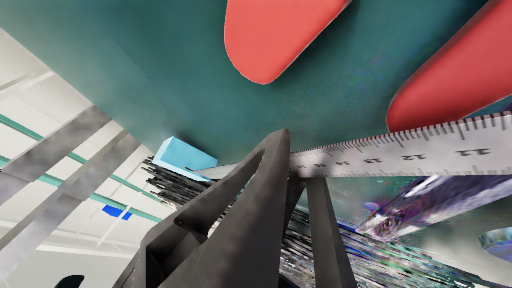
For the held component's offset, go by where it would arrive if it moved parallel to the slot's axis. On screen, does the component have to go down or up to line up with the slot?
Up

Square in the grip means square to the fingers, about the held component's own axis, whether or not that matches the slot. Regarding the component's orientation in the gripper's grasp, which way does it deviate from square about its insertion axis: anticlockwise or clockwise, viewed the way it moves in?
Anticlockwise

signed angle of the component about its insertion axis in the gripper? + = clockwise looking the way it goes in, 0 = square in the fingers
-9.1°

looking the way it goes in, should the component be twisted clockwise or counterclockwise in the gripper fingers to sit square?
clockwise

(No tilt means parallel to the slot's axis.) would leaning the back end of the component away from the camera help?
yes

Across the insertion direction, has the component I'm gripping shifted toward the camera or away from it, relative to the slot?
It has shifted away from the camera.
